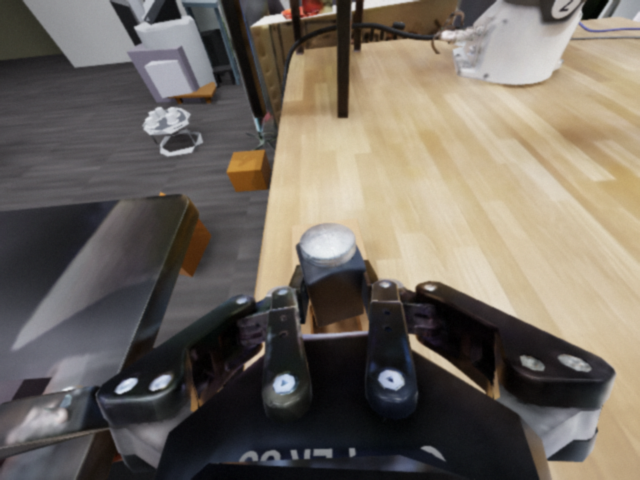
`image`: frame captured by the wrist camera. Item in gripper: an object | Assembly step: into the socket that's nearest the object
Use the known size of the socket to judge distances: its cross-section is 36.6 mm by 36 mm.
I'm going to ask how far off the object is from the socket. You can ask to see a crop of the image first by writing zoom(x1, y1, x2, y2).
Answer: zoom(230, 200, 430, 400)
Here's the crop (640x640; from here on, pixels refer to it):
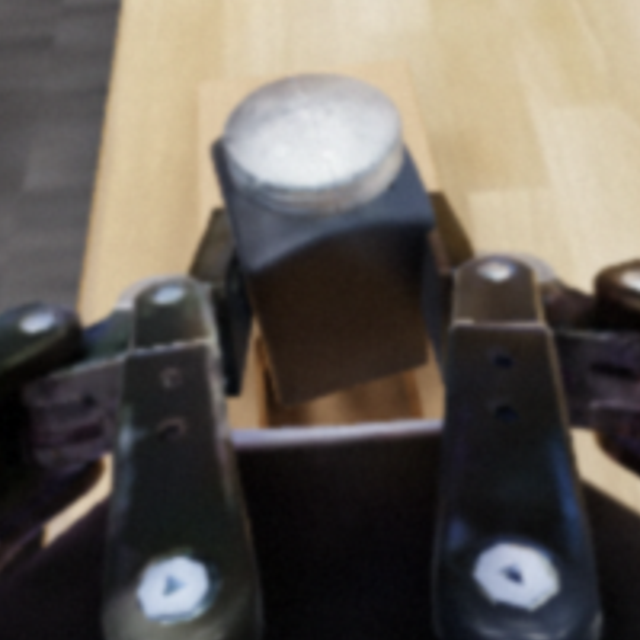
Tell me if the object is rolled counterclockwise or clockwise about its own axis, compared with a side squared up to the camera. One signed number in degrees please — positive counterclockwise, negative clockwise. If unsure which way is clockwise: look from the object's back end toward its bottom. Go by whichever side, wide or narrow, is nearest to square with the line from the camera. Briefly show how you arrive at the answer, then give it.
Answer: Across its bottom, its midline runs from (260, 343) to (403, 300)
Square to the camera, that would run from (258, 327) to (408, 315)
So it's rolled about 13° counterclockwise
=> 13
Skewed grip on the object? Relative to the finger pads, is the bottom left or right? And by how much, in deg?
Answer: 0 degrees
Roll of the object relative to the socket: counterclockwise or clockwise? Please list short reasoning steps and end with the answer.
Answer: Across its bottom, its midline runs from (260, 343) to (403, 300)
Matched to the socket, that would run from (258, 330) to (407, 312)
So it's rolled about 11° counterclockwise
=> counterclockwise
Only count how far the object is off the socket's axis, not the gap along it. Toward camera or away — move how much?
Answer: 17.9 mm toward the camera.
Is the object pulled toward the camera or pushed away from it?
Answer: pushed
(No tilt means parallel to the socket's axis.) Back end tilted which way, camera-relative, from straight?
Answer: Away from the camera.
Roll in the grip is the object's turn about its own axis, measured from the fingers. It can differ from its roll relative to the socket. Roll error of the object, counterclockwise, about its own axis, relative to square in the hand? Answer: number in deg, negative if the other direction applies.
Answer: 15
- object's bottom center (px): (333, 321)
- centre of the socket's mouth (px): (338, 403)
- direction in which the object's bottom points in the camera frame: [0.09, 0.71, 0.70]
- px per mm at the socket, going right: 4.4
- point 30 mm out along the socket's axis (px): (334, 357)
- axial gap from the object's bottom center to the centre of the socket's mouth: 3.5 mm
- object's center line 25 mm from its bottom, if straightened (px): (329, 275)
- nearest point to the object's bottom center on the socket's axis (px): (337, 398)
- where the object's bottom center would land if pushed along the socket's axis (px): (333, 327)
